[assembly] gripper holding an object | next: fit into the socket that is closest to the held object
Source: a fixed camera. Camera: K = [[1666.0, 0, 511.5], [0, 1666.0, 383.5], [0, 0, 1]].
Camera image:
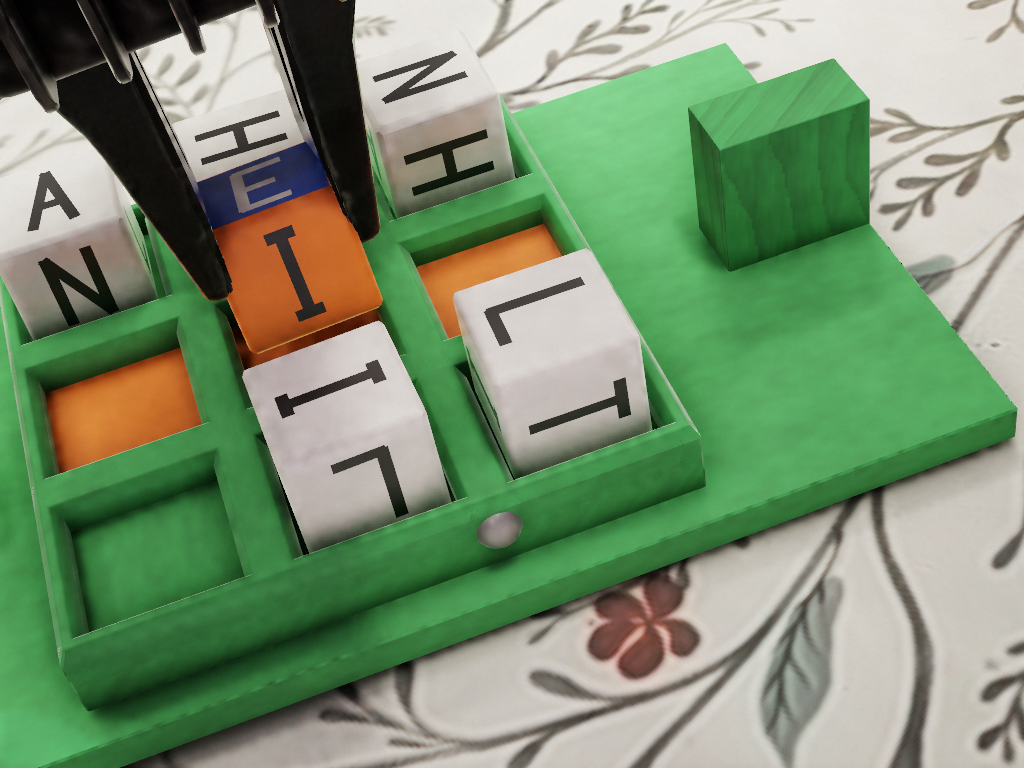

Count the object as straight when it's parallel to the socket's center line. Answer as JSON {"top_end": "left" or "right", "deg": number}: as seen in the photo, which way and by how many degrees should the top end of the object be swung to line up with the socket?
{"top_end": "right", "deg": 3}
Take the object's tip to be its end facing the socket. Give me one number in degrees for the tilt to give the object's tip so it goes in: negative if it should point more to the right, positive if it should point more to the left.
+3°
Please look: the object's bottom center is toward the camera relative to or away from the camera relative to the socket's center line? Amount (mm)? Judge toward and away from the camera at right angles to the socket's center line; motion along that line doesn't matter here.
Away, 0.3 mm
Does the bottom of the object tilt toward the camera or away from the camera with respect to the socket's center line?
Toward
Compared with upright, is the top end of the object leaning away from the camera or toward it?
away
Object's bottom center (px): [309, 302]
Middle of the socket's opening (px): [307, 328]
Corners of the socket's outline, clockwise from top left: [215, 304], [362, 255], [404, 352], [247, 406]
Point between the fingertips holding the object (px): [286, 248]
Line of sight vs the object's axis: 63°
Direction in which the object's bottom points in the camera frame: [0.28, 0.80, 0.53]
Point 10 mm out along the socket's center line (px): [290, 278]
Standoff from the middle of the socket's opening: 4.3 mm
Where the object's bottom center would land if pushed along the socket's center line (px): [316, 323]
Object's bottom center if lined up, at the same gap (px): [300, 307]
